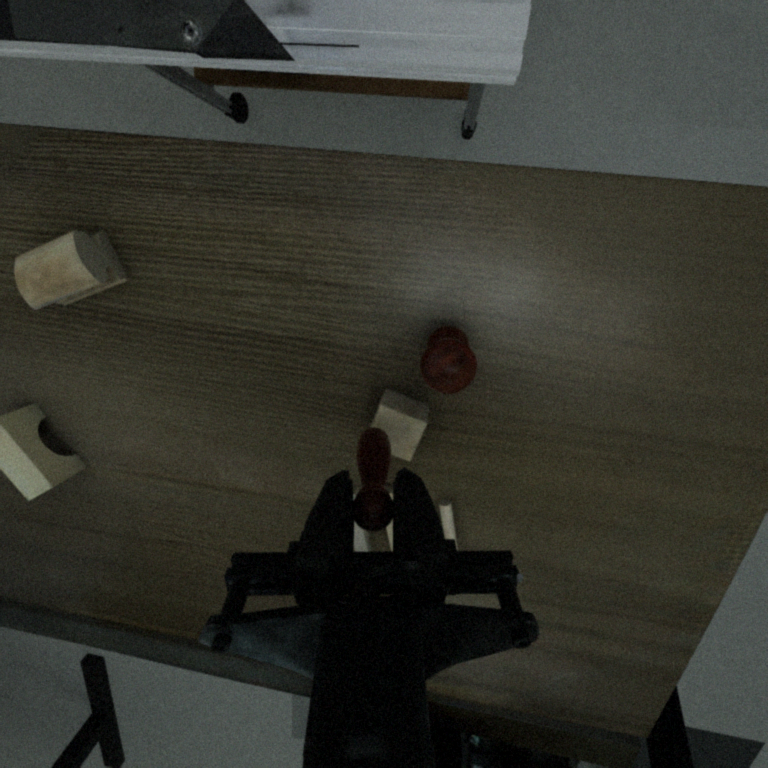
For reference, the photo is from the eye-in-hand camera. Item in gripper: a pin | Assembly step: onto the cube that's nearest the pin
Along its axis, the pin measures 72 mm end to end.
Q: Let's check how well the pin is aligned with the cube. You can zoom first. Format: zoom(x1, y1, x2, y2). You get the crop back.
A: zoom(350, 380, 500, 530)
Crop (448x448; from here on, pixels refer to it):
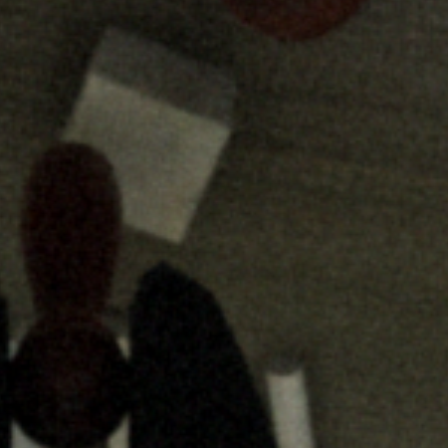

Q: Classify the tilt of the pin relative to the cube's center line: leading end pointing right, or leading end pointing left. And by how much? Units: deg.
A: Left, 8.8°

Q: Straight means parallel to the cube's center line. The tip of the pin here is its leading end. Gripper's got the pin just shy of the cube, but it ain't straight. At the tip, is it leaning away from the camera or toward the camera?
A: Away

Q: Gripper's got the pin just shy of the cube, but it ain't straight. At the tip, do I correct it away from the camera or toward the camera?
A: Toward

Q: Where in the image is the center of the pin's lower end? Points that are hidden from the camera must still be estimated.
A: (72,179)

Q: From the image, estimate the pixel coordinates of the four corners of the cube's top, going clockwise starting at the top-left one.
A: (89,72), (232,129), (179,247), (42,193)

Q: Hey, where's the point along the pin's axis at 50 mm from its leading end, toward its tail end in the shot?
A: (69,330)

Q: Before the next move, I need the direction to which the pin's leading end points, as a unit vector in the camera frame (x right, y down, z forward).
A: [-0.02, -0.33, 0.94]

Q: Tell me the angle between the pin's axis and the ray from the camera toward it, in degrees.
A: 27.1°

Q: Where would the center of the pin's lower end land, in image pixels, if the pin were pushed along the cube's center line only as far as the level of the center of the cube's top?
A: (79,158)
